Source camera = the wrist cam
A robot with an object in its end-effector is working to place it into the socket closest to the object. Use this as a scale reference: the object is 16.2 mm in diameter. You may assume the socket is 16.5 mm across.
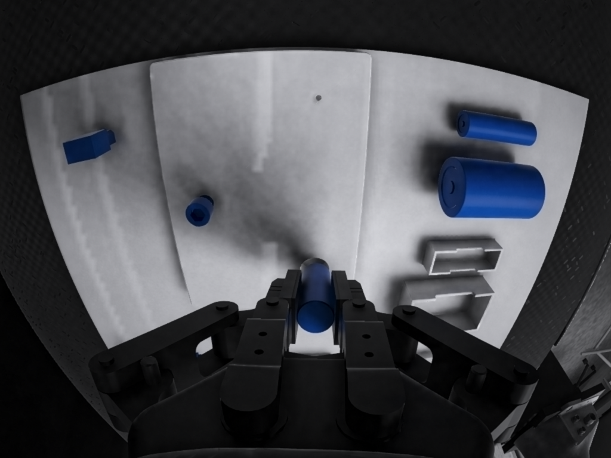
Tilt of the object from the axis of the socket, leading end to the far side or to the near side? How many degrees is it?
16.8 degrees to the far side
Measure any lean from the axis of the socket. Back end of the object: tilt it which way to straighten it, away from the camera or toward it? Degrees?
Away from the camera, 16.8°
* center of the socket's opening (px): (314, 269)
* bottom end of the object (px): (316, 276)
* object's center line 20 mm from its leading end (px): (316, 290)
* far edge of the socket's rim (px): (315, 281)
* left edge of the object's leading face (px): (302, 277)
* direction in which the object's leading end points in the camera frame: [0.04, -0.22, 0.98]
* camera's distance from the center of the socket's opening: 18.3 cm
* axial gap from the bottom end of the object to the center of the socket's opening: 6.2 mm
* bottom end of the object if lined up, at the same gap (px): (315, 276)
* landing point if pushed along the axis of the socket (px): (315, 269)
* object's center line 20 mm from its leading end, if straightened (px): (318, 299)
